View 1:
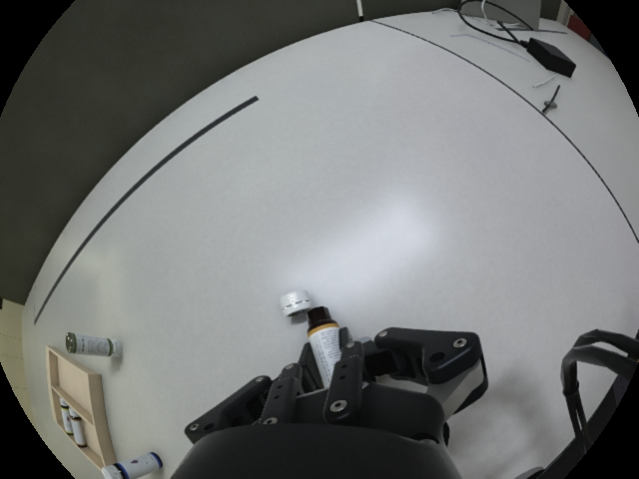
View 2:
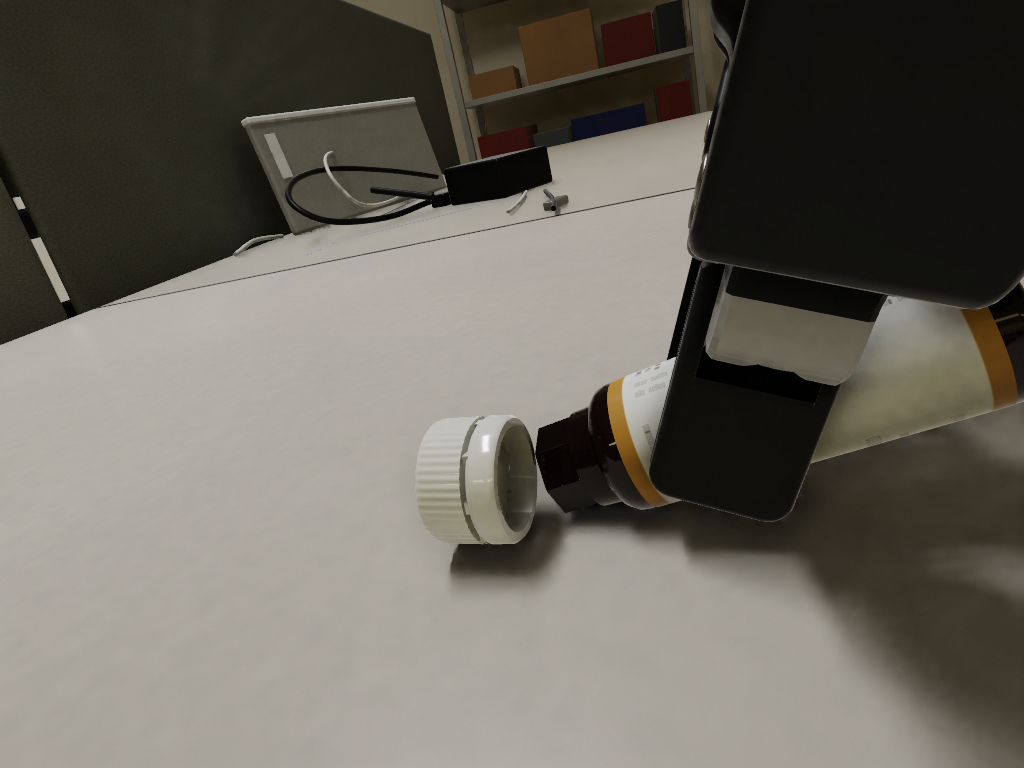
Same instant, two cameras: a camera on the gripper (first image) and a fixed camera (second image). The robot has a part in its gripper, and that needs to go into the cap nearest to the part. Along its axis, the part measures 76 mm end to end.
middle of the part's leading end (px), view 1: (316, 312)

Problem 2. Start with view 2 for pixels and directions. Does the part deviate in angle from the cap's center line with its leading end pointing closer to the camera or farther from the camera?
farther

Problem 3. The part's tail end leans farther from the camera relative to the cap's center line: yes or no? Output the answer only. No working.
no
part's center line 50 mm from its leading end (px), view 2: (828, 378)
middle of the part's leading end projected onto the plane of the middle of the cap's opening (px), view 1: (315, 307)
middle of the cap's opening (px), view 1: (299, 312)
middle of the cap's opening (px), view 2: (517, 478)
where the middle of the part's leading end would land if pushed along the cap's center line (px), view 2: (541, 469)

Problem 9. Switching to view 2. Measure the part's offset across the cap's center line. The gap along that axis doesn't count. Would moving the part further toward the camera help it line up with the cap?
Yes

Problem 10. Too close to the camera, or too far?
Too far.
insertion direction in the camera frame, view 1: [-0.34, -0.85, 0.41]
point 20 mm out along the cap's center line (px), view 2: (630, 475)

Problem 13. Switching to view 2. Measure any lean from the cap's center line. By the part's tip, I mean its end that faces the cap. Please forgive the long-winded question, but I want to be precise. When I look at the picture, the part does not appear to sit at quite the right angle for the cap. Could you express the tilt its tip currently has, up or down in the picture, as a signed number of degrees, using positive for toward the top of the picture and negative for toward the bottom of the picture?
-15°
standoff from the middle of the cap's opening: 4 mm
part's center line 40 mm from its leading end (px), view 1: (333, 360)

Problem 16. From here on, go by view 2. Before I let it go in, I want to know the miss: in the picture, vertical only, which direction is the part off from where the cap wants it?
Up

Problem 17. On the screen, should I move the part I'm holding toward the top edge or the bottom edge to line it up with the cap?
bottom
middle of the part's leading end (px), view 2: (558, 469)
